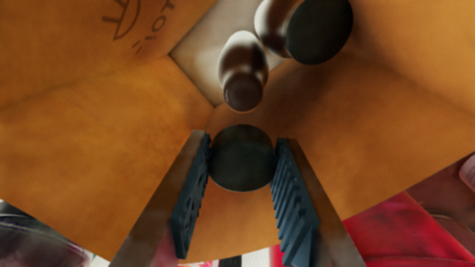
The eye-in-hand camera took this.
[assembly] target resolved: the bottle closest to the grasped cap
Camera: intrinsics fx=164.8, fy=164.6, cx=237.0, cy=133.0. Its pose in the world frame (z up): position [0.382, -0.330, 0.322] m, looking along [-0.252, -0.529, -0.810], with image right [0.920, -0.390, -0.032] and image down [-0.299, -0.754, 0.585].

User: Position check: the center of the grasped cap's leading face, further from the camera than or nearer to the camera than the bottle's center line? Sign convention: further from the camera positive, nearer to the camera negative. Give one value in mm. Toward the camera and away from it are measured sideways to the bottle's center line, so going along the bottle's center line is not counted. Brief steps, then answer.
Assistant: Leading end at (242, 149), bottle at (242, 97)
Gap along the axis ≈ 33.9 mm
Pushed straight on, it lands at (242, 116)
Its miss has a component of 19.1 px further from the camera
Scale that way ≈ 1.37 px/mm
Offset = 19.1 / 1.37 = 13.9 mm
Answer: +13.9

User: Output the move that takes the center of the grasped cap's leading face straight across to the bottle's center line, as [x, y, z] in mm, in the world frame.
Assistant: [5.5, 12.8, 0.0]

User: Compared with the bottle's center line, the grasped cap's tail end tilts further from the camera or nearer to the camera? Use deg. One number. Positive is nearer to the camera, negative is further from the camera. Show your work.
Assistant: Leading end at (242, 149)
10 mm back along its center line: (242, 163)
If it were straight, that would be at (241, 163)
The difference has a component of 0.4 px nearer to the camera
At about 1.51 px/mm, that's 0.4 / 1.51 = 0.3 mm
Its tail end leans asin(0.3 / 10) = 2° that way, so its leading end points further from the camera
Answer: +2

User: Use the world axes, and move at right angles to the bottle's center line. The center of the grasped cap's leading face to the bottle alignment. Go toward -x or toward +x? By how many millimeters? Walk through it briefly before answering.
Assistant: Move to the right ≈ 0.1 mm, along [0.92, -0.38, 0.00]
Move further from the camera ≈ -13.9 mm, along [-0.38, -0.92, 0.00]
x: 0.1 × 0.92 + -13.9 × -0.38 = 5.4 mm
Answer: +x, 5.4 mm

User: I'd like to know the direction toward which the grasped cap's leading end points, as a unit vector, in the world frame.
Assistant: [-0.02, -0.02, -1.00]

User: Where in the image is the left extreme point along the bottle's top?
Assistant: (226, 97)

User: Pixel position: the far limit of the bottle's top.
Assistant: (242, 112)

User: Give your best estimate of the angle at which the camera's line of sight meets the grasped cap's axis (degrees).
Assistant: 40°

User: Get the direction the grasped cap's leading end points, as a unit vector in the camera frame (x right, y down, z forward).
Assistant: [0.01, -0.57, 0.82]
